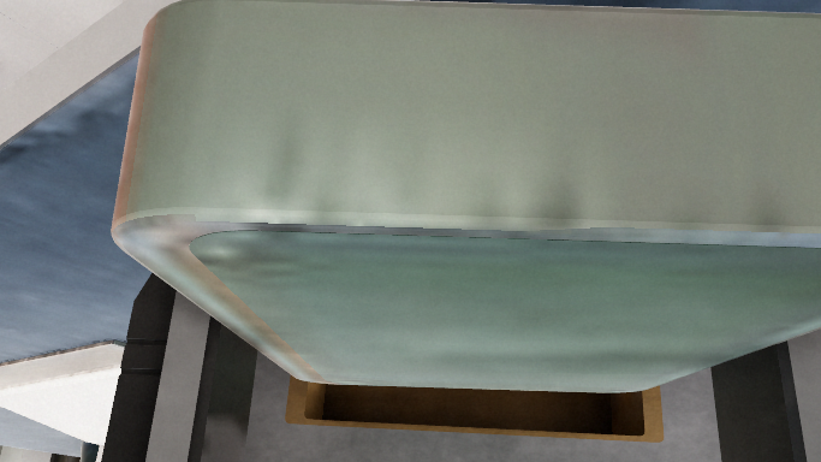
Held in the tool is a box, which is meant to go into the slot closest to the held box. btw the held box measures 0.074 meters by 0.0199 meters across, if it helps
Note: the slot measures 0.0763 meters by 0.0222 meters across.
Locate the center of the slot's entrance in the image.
(475, 378)
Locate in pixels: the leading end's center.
(469, 344)
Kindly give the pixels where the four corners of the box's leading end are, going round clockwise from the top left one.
(326, 295), (613, 305), (617, 393), (319, 384)
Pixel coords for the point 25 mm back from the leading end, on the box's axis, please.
(478, 322)
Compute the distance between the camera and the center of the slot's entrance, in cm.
16.8 cm
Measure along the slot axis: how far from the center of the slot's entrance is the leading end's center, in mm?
Hard to tell when looking along the axis: about 0 to 11 mm. A look from the side would help.
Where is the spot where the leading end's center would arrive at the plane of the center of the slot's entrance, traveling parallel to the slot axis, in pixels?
(467, 353)
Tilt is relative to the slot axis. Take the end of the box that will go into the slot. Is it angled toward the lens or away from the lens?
Away from the lens
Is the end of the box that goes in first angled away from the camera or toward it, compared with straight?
away
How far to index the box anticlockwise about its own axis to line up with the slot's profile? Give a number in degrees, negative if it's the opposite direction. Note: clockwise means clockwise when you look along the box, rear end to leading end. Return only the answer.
-1
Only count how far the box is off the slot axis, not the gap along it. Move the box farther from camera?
No
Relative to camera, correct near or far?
Near
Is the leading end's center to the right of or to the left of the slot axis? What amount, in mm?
3.2 mm left
